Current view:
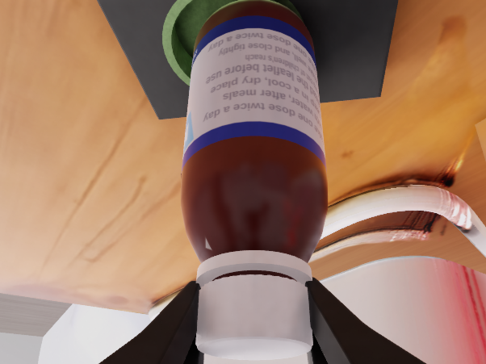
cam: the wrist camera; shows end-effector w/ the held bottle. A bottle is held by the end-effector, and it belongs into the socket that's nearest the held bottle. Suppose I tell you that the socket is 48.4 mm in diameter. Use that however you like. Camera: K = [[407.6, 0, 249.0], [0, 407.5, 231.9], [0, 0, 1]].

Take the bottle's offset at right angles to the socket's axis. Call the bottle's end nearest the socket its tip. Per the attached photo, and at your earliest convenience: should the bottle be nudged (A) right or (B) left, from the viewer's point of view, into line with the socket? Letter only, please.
B

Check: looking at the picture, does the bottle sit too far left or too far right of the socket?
Too far right

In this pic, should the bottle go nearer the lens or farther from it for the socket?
Farther

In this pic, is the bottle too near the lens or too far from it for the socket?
Too near
